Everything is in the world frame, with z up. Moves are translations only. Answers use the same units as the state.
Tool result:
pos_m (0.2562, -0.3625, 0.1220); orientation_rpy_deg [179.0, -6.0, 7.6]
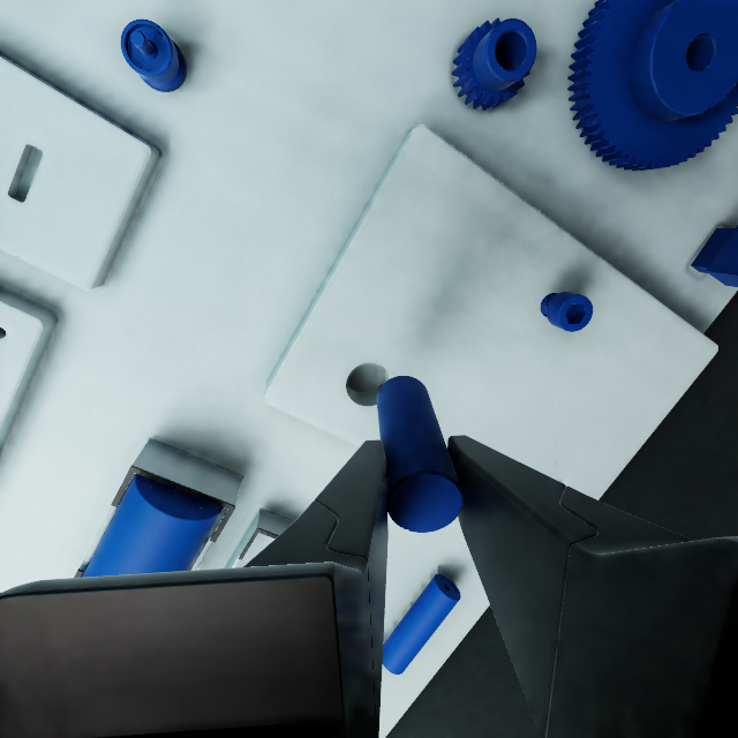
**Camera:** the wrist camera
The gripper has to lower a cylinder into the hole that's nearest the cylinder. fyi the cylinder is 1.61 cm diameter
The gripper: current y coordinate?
-0.3625

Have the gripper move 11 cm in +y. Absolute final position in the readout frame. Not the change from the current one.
(0.2562, -0.2525, 0.1220)
